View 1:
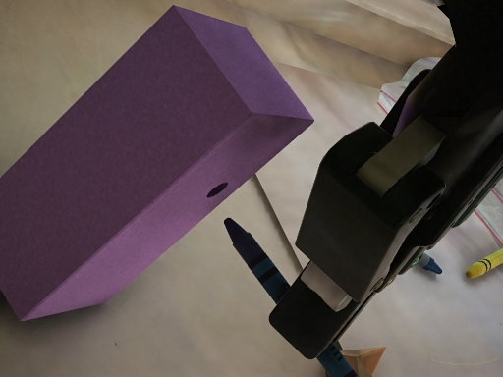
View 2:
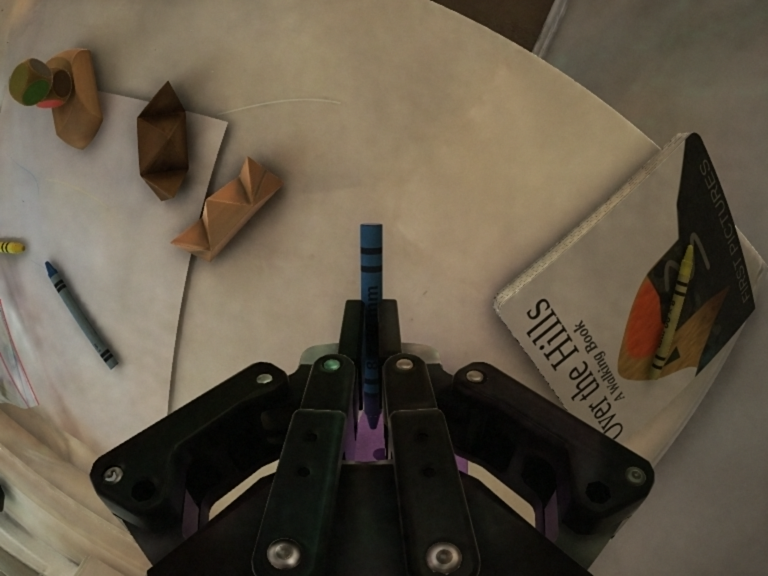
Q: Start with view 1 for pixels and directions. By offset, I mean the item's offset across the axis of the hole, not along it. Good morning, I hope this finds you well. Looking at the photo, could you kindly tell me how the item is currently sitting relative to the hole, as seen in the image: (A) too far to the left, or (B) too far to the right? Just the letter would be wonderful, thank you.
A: A
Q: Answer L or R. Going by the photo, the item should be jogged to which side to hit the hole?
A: R
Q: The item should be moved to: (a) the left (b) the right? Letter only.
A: b
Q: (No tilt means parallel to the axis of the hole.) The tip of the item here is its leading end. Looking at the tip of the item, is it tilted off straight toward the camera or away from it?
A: Toward
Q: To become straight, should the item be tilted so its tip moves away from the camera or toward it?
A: It should be tilted so its tip moves away from the camera.
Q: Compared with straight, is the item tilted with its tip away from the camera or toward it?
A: It's tilted with its tip toward the camera.
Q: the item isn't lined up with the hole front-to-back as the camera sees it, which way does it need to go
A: forward, toward the camera
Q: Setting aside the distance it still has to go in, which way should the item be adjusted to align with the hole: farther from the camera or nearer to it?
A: Nearer
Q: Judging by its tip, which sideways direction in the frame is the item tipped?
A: Left
